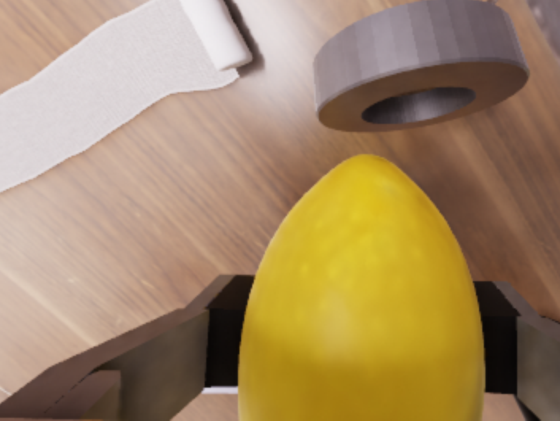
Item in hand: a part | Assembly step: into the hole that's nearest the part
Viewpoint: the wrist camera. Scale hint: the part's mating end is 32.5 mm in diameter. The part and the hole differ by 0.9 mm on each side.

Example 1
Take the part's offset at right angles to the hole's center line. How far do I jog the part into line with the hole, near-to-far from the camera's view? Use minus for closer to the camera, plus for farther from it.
+4.4 mm

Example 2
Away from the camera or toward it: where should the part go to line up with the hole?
Away from it

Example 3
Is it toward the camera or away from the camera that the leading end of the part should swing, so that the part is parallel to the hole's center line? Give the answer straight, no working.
Away

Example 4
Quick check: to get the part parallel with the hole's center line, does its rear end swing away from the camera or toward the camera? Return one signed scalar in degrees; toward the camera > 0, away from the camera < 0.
11

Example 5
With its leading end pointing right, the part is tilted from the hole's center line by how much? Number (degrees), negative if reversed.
10

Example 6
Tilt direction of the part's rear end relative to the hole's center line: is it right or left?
Left

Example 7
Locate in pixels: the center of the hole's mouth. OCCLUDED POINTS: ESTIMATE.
[417, 109]

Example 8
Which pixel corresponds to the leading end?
[367, 154]

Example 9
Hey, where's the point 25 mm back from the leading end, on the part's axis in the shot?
[365, 245]

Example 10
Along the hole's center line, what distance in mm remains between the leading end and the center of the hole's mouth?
11.7 mm

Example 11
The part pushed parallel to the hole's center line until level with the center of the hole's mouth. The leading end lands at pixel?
[362, 114]

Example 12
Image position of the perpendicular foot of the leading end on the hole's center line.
[424, 147]

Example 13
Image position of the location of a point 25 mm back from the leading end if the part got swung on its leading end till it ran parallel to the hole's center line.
[380, 252]
